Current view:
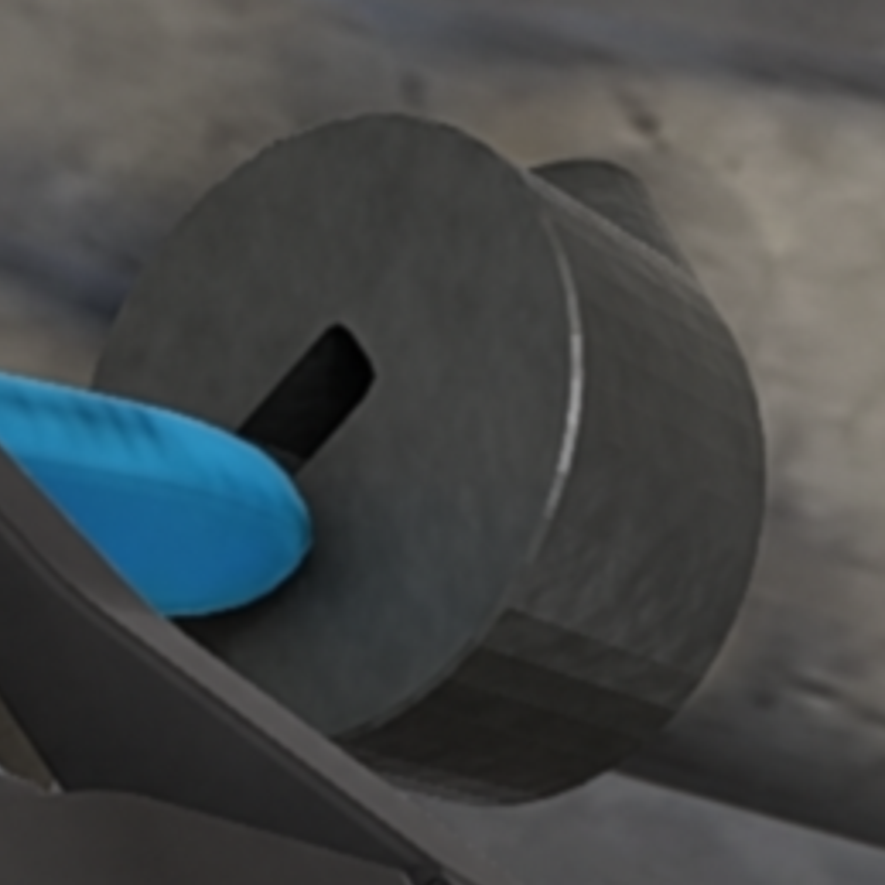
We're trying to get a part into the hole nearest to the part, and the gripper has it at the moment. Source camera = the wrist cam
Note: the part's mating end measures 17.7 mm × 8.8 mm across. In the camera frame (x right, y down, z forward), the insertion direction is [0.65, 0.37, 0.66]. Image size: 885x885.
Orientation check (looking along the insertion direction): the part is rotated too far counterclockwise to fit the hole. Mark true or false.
False
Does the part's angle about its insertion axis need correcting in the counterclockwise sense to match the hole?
Yes.
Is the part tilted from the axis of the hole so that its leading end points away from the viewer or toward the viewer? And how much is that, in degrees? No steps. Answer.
7° away
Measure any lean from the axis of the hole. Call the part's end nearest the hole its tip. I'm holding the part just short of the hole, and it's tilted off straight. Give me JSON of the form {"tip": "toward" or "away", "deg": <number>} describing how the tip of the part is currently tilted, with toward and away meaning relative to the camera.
{"tip": "away", "deg": 7}
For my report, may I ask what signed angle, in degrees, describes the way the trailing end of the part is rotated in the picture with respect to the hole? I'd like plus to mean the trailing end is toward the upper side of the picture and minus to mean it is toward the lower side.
-4°
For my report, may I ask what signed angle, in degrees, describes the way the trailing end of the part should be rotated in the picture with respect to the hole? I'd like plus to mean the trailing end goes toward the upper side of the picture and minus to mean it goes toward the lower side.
+4°
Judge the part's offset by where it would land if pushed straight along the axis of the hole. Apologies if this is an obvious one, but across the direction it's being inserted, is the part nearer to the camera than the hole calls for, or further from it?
nearer
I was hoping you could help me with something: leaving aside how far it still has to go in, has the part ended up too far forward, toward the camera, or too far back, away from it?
forward
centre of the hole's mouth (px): (299, 414)
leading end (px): (275, 542)
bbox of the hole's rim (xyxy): [229, 322, 372, 505]
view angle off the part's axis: 37°
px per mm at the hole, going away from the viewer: 7.4
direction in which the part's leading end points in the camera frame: [0.58, 0.29, 0.76]
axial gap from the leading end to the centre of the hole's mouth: 1 mm
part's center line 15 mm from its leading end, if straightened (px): (166, 504)
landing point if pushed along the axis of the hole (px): (283, 545)
